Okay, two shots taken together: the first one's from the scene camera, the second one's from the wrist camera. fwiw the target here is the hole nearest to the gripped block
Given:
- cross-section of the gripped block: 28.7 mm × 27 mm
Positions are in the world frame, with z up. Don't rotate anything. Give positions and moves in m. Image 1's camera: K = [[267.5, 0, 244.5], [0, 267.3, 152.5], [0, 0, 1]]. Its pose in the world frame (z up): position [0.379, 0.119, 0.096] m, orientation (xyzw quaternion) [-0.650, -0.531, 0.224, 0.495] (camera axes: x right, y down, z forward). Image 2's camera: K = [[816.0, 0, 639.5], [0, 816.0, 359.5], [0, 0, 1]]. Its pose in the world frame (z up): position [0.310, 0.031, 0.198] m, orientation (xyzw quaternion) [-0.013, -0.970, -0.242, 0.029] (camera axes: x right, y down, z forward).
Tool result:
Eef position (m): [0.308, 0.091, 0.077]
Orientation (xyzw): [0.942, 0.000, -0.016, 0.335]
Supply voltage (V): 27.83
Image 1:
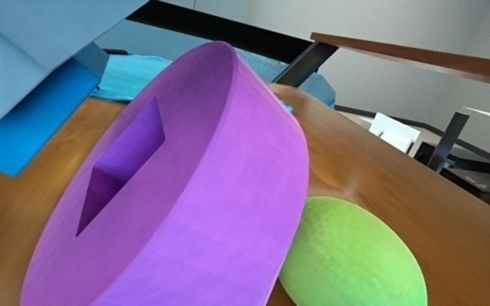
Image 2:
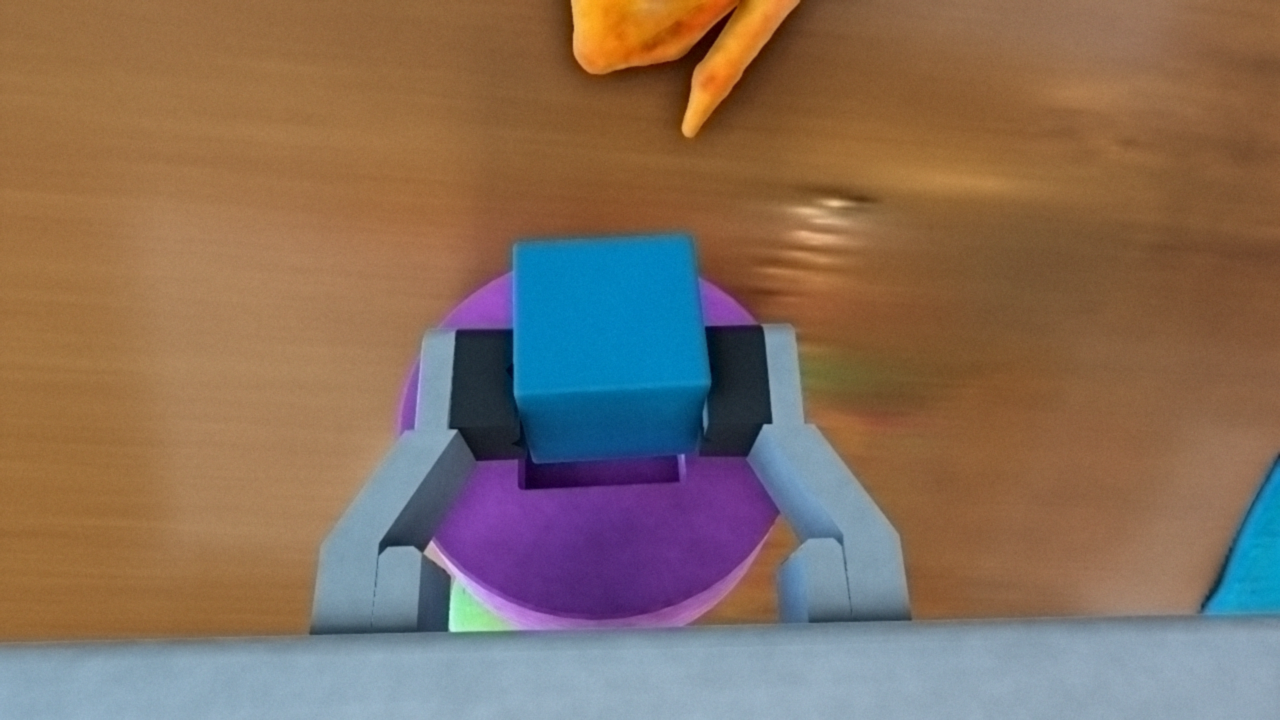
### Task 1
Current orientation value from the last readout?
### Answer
[0.942, 0.000, -0.016, 0.335]

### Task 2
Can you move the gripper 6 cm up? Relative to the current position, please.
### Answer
[0.000, 0.000, 0.060]
